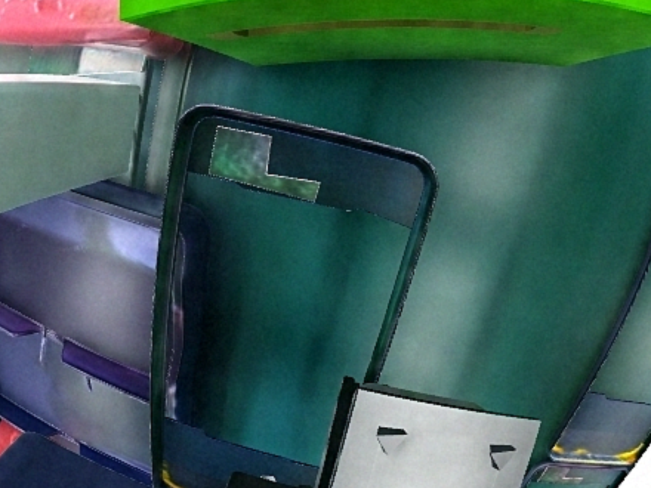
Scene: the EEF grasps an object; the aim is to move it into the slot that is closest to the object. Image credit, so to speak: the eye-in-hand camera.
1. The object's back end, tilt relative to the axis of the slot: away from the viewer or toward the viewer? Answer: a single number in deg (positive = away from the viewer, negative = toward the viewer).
-1

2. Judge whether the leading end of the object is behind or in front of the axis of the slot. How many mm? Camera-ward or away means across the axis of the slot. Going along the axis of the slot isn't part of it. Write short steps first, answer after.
Leading end at [310, 125], slot at [384, 23]
Gap along the axis ≈ 26.3 mm
Pushed straight in, it lands at [308, 33]
Its miss has a component of 7.6 px away from the viewer
Scale that way ≈ 0.79 px/mm
Offset = 7.6 / 0.79 = 9.6 mm
Answer: 9.6 mm behind

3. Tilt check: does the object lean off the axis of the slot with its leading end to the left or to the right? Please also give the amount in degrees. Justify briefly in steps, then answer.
Leading end at [310, 125]
50 mm back along its center line: [274, 289]
If it were straight, that would be at [319, 292]
The difference has a component of 43.9 px to the left
At about 3.24 px/mm, that's 43.9 / 3.24 = 13.5 mm
Its back end leans asin(13.5 / 50) = 16° that way, so its leading end points to the right
Answer: 16° right

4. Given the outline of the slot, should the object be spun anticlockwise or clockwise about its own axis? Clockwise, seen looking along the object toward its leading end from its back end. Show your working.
Across its leading end, its midline runs from [199, 101] to [429, 156]
Matched to the slot, that would run from [200, 102] to [430, 156]
So it's rolled about 2° clockwise
Answer: Anticlockwise

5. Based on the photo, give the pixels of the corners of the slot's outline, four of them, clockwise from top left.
[230, 31], [537, 26], [526, 32], [242, 37]

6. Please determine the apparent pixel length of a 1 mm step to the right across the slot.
3.9
